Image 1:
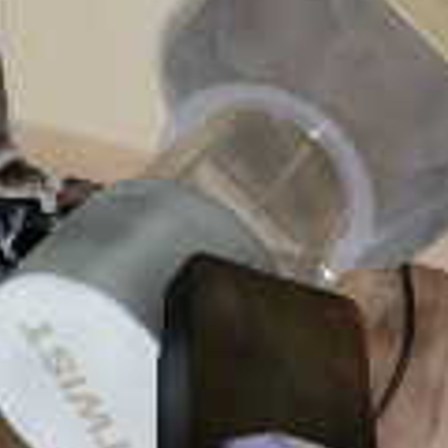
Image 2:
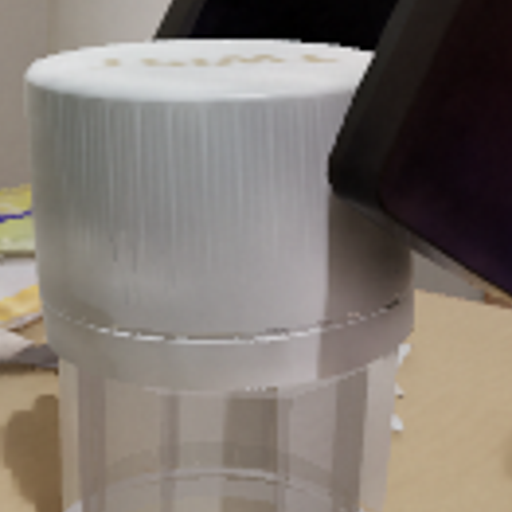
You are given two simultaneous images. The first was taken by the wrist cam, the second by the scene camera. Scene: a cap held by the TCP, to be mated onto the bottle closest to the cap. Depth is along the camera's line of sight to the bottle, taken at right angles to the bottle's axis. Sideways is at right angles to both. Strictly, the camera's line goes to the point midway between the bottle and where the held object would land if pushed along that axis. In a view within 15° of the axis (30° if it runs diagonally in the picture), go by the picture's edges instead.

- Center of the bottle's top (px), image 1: (195, 274)
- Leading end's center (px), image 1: (177, 294)
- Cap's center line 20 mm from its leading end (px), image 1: (86, 384)
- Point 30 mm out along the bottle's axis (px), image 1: (72, 431)
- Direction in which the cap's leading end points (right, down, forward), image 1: [0.51, -0.50, 0.70]
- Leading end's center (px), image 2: (233, 318)
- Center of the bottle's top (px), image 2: (225, 344)
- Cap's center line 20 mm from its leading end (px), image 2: (218, 82)
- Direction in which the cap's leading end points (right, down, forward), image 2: [-0.01, 0.90, 0.43]
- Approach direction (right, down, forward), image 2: [-0.09, 0.91, 0.40]
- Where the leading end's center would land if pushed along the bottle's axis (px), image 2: (232, 350)
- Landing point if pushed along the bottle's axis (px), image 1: (188, 280)

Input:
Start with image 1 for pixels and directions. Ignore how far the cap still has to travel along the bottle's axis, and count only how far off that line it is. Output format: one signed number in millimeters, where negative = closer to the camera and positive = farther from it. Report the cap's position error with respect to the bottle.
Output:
1.7

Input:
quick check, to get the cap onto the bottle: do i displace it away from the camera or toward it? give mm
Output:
toward the camera, 1.7 mm

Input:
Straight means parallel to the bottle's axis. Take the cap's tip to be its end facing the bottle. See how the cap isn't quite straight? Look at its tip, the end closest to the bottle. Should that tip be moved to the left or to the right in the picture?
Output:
Left

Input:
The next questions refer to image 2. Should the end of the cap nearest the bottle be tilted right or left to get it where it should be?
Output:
left

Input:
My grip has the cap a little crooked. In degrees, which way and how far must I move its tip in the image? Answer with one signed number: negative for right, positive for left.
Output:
5°
